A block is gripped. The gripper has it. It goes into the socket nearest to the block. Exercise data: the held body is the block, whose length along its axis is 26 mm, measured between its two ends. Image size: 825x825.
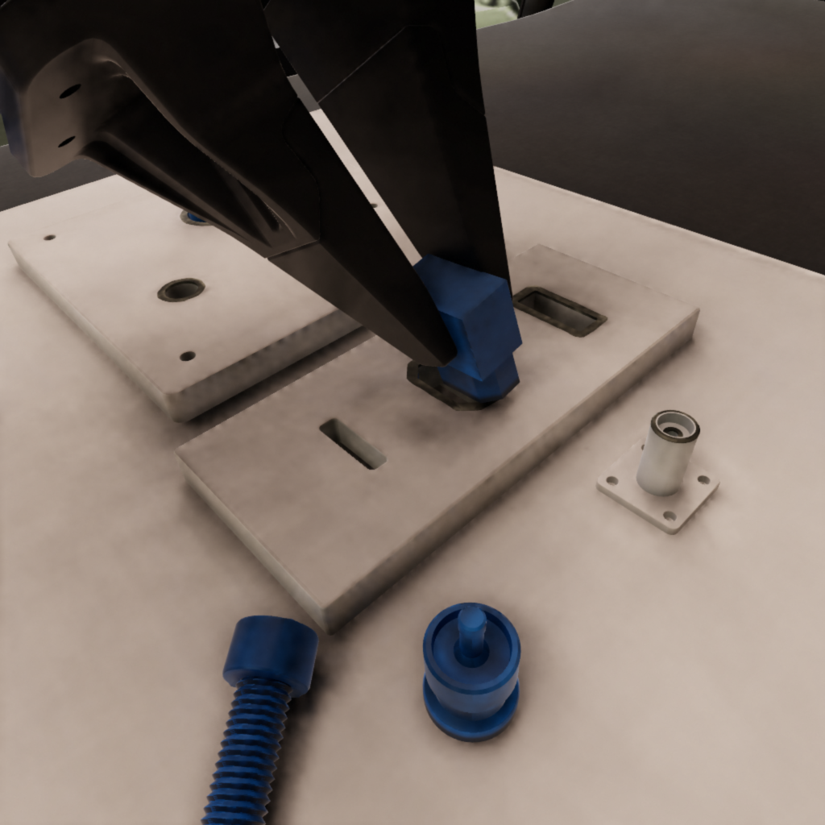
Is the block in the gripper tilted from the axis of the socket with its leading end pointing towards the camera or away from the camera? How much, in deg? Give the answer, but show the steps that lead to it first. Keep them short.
If it were straight, the block would be seen about 51° from end-on
It's seen about 47° from end-on
Its top leans 51 - 47 = 4° towards the camera, so its leading end points away from the camera
Final answer: 4 degrees away
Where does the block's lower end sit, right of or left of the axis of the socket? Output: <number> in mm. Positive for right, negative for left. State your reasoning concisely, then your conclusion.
Leading end at (475, 380), socket at (452, 379)
Gap along the axis ≈ 2.3 mm
Pushed straight in, it lands at (475, 388)
Its miss has a component of 23.1 px right
Scale that way ≈ 4.62 px/mm
Offset = 23.1 / 4.62 = 5.0 mm
Final answer: +5.0
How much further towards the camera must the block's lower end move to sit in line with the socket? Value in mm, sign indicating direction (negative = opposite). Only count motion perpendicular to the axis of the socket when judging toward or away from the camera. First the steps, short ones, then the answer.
Leading end at (475, 380), socket at (452, 379)
Gap along the axis ≈ 2.3 mm
Pushed straight in, it lands at (475, 388)
Its miss has a component of 8.7 px towards the camera
Scale that way ≈ 2.95 px/mm
Offset = 8.7 / 2.95 = 2.9 mm
Final answer: -2.9
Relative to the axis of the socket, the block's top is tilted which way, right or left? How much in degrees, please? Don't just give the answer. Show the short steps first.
Leading end at (475, 380)
20 mm back along its center line: (451, 307)
If it were straight, that would be at (477, 299)
The difference has a component of 25.7 px left
At about 5.24 px/mm, that's 25.7 / 5.24 = 4.9 mm
Its top leans asin(4.9 / 20) = 14° that way, so its leading end points right
Final answer: 14 degrees left
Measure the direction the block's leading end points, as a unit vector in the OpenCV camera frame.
[0.30, 0.66, 0.69]
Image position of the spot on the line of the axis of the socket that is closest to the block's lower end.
(452, 371)
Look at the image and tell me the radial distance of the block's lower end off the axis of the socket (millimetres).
5.8
